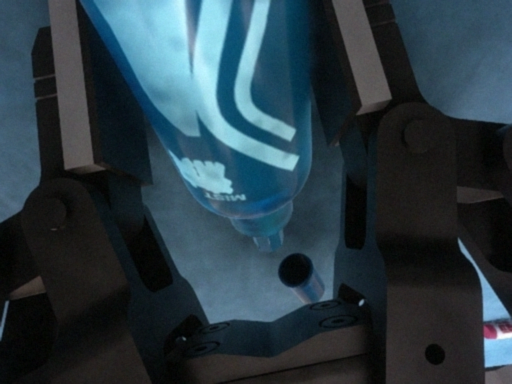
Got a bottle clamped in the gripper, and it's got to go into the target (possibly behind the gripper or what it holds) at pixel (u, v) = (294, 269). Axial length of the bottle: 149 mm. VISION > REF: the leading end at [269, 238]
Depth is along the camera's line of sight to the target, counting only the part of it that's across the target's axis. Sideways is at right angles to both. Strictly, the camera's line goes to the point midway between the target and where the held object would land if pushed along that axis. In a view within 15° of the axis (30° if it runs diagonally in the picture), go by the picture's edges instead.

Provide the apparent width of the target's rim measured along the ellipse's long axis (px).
31
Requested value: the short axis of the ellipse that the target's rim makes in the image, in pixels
28
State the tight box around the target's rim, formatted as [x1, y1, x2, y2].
[280, 254, 309, 284]
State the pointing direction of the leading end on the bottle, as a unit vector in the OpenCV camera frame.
[0.17, 0.60, 0.78]
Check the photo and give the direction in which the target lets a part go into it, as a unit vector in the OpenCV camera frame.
[0.41, 0.60, 0.69]
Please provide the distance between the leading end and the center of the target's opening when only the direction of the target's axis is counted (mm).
20.4
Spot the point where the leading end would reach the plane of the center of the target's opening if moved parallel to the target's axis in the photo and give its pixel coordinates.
[284, 258]
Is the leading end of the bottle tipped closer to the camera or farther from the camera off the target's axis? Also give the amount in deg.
10° farther
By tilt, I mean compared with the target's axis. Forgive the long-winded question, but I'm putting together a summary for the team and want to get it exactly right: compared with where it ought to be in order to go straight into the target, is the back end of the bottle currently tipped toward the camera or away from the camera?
Toward
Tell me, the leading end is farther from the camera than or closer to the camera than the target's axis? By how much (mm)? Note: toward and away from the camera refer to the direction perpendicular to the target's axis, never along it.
8.1 mm farther
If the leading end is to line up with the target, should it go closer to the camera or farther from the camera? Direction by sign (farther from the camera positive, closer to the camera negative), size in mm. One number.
-8.1
